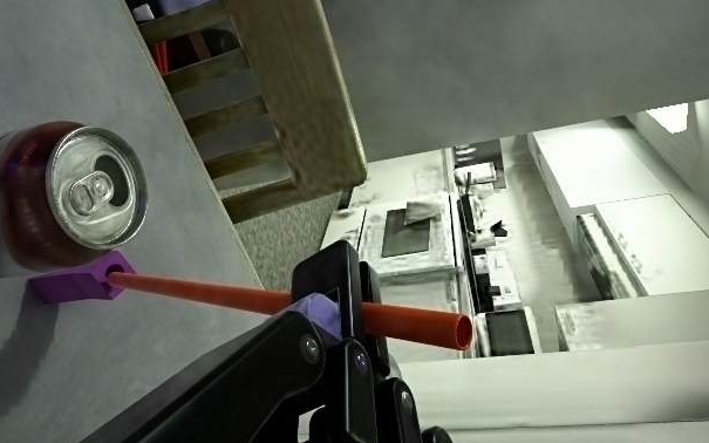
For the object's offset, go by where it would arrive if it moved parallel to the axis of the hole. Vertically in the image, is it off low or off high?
Low
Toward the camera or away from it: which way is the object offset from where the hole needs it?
Toward
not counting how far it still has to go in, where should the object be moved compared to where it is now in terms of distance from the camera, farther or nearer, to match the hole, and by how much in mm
farther, 2.1 mm
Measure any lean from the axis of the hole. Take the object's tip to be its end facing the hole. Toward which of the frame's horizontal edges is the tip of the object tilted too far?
Toward the top edge
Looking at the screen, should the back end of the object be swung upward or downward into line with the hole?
upward
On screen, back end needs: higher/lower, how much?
Higher, 3°
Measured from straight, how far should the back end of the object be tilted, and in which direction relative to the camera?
5°, away from the camera
